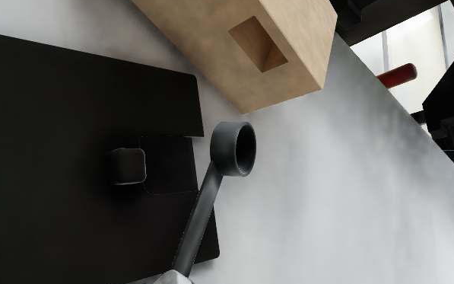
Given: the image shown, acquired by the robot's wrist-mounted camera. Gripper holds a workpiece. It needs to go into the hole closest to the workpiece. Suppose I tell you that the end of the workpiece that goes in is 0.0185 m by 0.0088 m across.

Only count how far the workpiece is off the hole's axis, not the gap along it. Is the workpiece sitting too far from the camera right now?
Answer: Yes
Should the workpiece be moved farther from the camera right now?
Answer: No
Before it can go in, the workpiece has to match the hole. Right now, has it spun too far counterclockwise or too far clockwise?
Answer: clockwise
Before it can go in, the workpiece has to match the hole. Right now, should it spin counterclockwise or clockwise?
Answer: counterclockwise
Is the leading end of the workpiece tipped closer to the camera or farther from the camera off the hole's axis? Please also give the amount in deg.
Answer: closer, 1°
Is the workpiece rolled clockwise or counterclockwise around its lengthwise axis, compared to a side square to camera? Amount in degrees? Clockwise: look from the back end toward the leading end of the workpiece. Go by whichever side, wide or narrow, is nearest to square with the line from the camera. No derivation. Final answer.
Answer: counterclockwise, 30°
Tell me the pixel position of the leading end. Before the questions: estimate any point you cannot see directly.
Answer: [241, 126]
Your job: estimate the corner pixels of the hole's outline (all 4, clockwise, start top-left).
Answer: [227, 30], [254, 15], [288, 61], [261, 73]
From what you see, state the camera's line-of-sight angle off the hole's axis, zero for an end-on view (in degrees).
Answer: 41°
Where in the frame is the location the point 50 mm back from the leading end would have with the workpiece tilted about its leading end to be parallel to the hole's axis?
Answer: [194, 266]
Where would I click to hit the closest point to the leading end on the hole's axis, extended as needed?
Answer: [235, 110]
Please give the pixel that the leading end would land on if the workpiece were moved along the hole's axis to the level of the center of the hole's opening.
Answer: [263, 64]
